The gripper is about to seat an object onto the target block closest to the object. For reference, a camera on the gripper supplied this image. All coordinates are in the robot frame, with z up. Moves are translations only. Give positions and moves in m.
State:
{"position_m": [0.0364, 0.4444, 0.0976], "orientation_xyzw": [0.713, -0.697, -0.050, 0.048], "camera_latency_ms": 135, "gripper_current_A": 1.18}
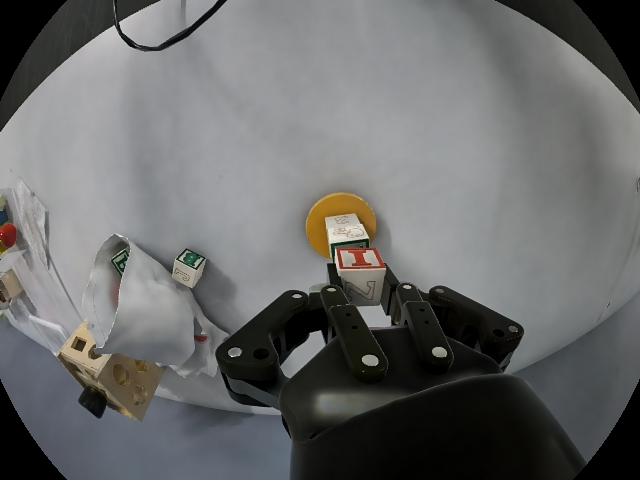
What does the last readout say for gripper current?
1.18 A
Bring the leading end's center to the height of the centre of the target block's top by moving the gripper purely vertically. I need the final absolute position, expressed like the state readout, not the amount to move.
[0.0364, 0.4444, 0.0897]
